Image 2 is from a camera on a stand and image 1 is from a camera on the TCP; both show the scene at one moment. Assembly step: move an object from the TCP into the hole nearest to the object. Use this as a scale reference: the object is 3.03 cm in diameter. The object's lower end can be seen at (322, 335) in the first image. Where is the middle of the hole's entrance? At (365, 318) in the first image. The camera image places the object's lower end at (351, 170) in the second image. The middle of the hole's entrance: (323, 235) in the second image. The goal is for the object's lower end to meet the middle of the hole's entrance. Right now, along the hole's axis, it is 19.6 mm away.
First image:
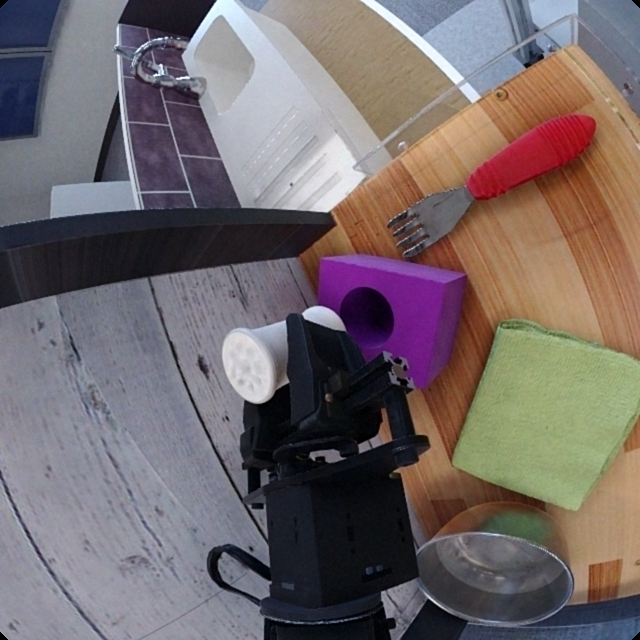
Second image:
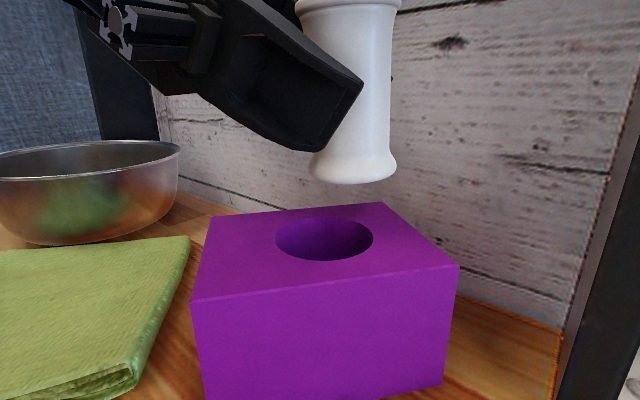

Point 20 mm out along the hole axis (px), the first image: (342, 327)
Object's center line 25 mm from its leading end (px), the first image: (289, 349)
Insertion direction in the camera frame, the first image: [0.64, -0.22, 0.74]
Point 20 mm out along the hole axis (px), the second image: (323, 178)
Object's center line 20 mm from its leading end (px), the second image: (349, 111)
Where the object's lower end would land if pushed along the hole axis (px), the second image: (350, 223)
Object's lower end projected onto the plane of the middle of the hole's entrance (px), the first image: (345, 326)
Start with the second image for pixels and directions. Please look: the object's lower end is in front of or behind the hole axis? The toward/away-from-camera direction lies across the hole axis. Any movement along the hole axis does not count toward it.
Behind
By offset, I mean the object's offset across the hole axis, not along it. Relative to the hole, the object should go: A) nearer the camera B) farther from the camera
A
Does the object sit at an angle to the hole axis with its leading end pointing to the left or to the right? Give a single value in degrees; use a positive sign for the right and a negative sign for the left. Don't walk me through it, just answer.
+3
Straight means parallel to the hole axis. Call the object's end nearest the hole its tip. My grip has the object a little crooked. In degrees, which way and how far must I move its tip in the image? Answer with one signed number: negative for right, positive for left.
3°
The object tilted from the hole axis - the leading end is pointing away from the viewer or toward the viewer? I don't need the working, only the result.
Away
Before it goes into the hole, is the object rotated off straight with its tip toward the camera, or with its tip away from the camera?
It's rotated with its tip away from the camera.
